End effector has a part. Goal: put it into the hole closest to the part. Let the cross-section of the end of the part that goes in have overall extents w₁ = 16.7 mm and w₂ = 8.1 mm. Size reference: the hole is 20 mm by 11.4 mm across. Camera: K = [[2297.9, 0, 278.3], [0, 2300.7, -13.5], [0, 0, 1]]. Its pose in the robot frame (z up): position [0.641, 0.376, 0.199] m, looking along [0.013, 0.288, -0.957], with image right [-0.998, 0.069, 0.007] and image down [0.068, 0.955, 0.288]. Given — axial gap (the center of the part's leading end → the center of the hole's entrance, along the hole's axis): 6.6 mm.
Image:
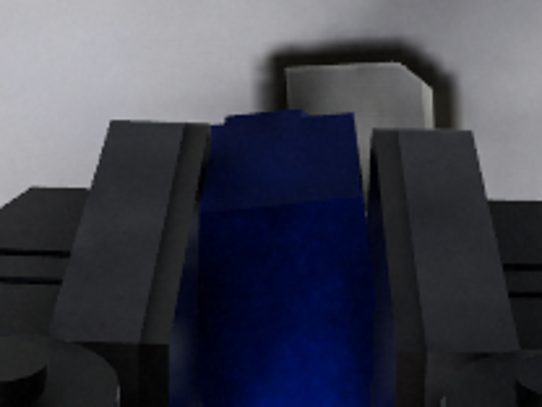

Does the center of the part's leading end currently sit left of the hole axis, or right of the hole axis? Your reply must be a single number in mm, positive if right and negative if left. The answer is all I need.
-6.1

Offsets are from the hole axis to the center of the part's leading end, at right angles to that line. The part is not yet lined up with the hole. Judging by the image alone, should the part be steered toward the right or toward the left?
Toward the right

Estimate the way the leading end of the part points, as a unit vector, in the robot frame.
[-0.01, 0.02, -1.00]

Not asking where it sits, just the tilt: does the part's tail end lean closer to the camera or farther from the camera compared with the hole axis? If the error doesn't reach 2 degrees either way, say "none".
none

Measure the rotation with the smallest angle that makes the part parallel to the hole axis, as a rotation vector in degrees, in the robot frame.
[-1, 0, 0]

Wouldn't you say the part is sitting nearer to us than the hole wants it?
Yes

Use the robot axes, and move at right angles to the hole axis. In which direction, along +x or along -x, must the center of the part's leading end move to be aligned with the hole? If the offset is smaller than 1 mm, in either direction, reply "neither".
-x

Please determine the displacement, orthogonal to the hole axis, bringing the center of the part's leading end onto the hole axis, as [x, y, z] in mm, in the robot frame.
[-6.1, 0.6, 0.0]

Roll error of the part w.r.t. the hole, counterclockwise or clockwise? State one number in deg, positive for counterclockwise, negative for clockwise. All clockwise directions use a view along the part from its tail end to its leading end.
3

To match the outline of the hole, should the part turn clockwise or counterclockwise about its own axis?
Clockwise

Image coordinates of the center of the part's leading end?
(288, 214)

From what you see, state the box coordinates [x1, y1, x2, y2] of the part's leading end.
[224, 107, 348, 319]

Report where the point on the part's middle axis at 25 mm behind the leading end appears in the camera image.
(289, 352)

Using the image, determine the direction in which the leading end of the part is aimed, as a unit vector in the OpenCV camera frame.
[0.00, -0.27, 0.96]

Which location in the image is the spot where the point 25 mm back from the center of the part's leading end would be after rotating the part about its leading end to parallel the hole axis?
(292, 361)

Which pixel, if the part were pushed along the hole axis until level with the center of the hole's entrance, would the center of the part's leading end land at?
(287, 181)
